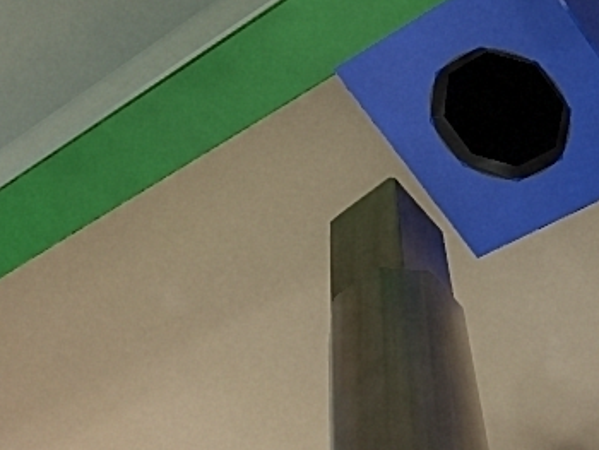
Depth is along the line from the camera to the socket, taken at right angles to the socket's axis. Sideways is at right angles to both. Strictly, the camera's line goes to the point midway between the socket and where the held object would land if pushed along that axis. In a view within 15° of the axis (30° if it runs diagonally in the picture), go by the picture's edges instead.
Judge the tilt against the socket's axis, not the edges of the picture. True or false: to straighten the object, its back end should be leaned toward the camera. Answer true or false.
false

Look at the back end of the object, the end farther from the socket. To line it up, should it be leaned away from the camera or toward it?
Away

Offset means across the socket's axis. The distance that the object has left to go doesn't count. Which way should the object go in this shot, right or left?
It should go right.

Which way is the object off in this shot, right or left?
It's off to the left.

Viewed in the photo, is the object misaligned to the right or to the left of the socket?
Left

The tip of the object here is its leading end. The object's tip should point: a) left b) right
b

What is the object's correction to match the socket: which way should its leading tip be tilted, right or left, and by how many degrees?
Right, 16.3 degrees

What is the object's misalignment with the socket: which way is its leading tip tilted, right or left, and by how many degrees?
Left, 16.3 degrees

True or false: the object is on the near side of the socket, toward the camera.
False

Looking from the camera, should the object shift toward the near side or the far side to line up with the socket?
Near side

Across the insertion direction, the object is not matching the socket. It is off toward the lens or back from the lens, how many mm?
Back from the lens, 3 mm.
